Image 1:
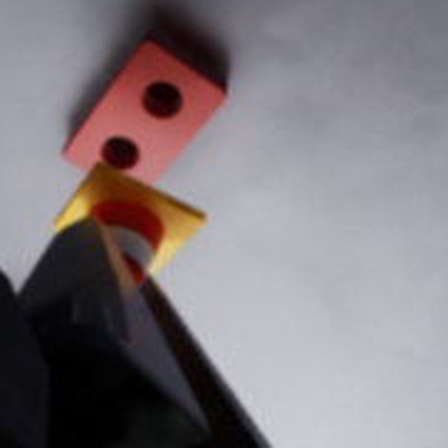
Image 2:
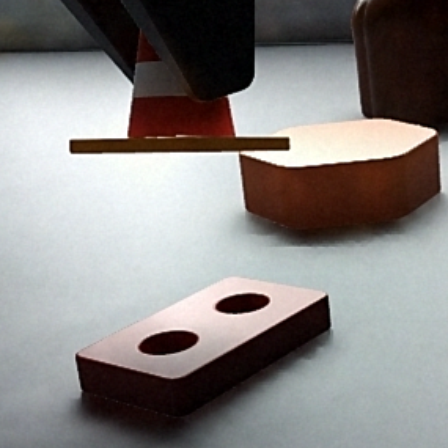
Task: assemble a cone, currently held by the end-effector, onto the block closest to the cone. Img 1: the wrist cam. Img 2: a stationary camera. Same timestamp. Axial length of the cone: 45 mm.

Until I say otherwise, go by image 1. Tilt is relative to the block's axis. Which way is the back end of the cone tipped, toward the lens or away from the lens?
Away from the lens
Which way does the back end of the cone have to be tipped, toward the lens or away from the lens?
Toward the lens
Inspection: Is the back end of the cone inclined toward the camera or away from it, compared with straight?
The back end is inclined 13.8° away from the camera.
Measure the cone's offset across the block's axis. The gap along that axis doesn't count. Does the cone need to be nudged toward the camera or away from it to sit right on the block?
Toward it
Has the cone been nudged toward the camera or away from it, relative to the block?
Away from it
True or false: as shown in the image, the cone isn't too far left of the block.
True
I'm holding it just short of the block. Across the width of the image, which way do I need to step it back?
To the left.
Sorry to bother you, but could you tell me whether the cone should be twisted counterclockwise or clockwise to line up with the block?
Clockwise
